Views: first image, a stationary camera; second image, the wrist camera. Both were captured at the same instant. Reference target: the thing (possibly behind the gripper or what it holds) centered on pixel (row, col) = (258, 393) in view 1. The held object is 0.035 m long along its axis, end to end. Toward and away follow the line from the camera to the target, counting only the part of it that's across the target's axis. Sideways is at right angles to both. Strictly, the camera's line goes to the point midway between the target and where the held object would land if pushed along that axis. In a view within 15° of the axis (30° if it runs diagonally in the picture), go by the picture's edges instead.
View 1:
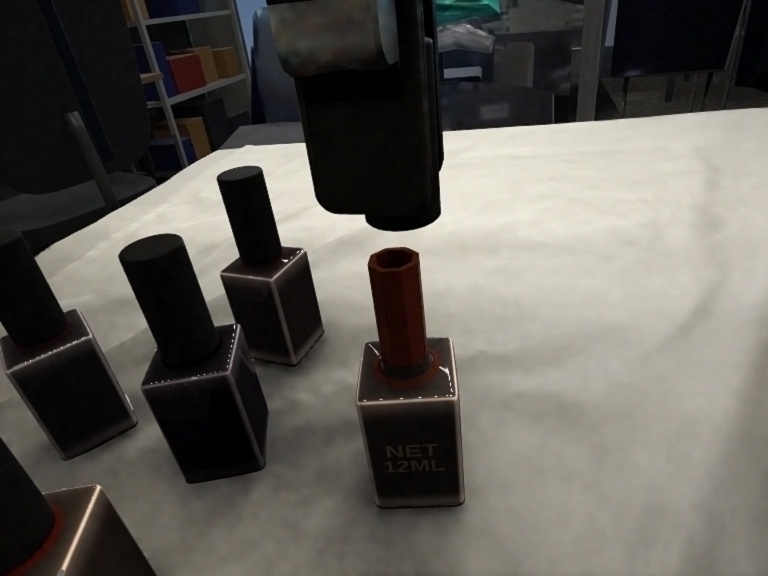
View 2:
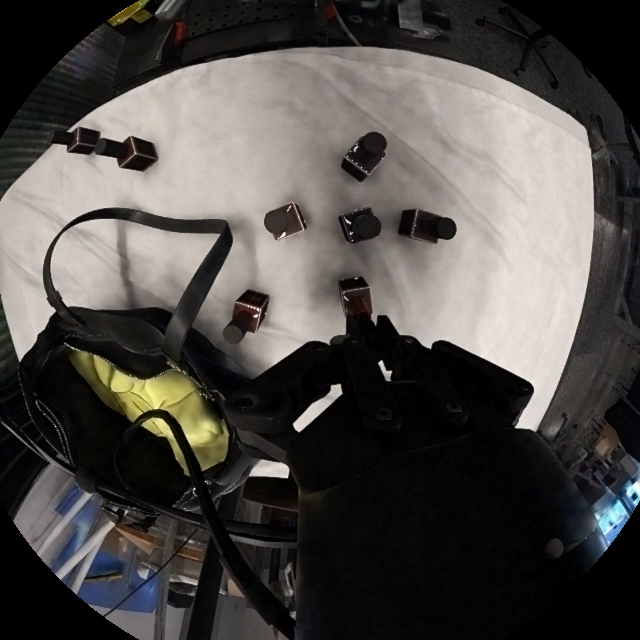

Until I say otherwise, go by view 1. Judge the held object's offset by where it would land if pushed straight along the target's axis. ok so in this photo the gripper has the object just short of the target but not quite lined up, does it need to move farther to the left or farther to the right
farther to the left
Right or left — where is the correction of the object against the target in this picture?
Left
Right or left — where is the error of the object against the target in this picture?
Right
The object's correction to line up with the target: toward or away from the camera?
Away
